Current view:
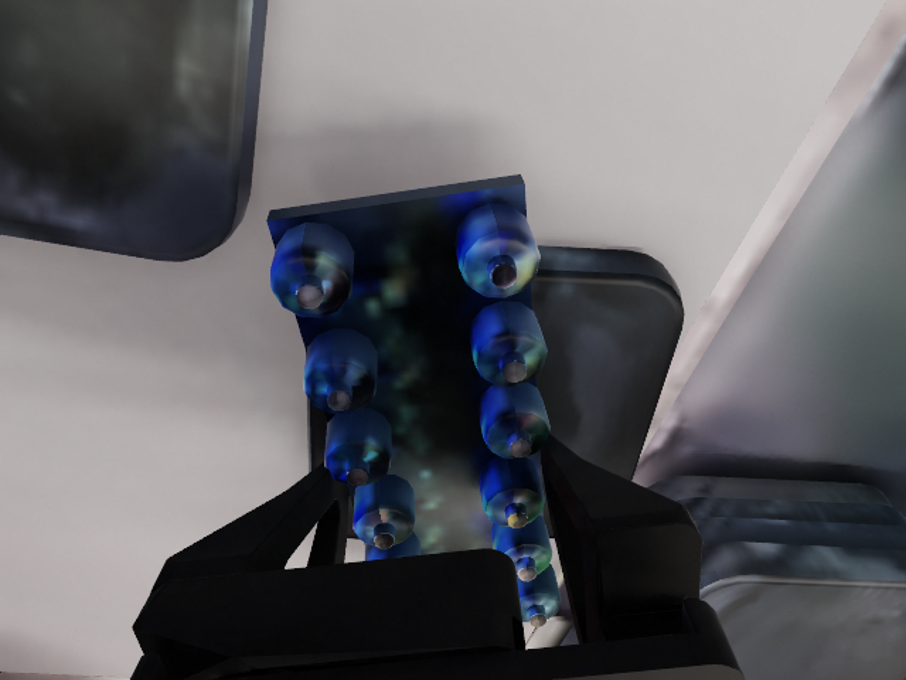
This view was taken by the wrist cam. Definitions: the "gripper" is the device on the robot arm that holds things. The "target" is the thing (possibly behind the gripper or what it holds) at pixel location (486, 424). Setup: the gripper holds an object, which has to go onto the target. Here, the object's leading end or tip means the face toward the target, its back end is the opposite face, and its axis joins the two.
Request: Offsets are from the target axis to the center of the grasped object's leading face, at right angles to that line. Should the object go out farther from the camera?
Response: Yes
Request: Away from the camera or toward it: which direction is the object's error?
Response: Toward the camera.
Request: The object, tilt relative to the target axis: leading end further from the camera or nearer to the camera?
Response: Nearer
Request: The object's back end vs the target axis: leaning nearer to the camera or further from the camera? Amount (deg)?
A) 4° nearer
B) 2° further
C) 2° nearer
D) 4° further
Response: B
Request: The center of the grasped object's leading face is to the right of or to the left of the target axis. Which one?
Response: Left
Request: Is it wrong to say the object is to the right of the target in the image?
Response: Yes
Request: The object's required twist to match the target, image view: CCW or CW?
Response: CW
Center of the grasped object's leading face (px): (438, 438)
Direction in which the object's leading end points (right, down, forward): [-0.09, -0.58, 0.81]
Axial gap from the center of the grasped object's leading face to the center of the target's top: 0.0089 m
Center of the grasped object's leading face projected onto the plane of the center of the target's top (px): (436, 420)
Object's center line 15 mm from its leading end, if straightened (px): (442, 471)
